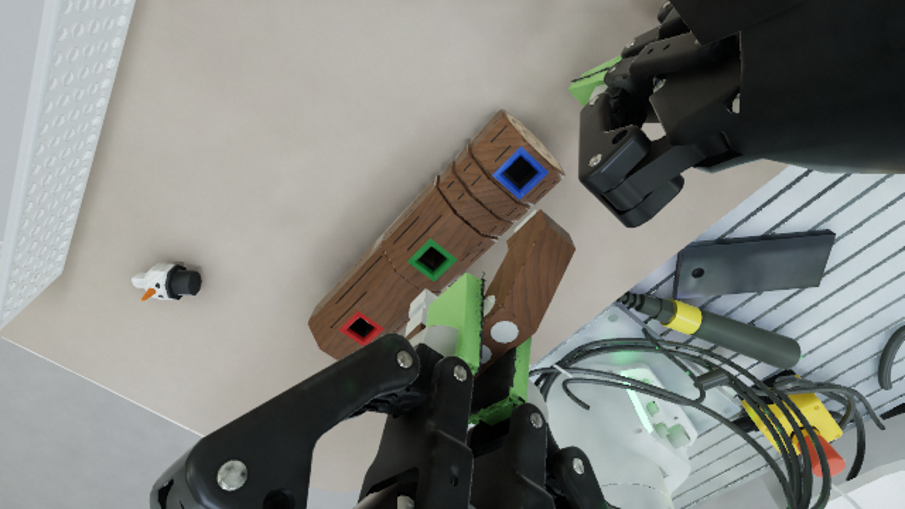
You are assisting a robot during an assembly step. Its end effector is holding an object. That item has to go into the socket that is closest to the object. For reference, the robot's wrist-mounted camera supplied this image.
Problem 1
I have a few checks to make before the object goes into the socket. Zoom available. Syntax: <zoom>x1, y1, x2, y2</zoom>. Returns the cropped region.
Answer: <zoom>350, 220, 500, 370</zoom>
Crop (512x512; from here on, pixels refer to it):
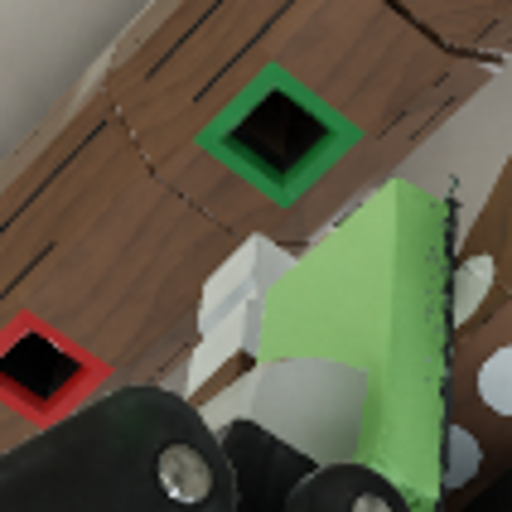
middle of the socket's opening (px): [279, 137]
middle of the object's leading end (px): [263, 267]
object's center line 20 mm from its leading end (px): [253, 352]
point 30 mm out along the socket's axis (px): [266, 236]
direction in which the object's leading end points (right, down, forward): [0.02, -0.49, 0.87]
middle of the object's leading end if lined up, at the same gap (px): [261, 278]
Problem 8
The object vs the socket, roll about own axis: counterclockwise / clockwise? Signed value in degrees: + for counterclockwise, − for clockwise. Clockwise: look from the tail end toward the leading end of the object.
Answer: 1
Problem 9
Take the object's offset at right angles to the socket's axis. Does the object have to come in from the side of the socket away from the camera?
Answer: No
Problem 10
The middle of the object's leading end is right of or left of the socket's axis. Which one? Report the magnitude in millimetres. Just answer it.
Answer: right, 0.1 mm
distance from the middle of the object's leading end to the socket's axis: 2.1 mm
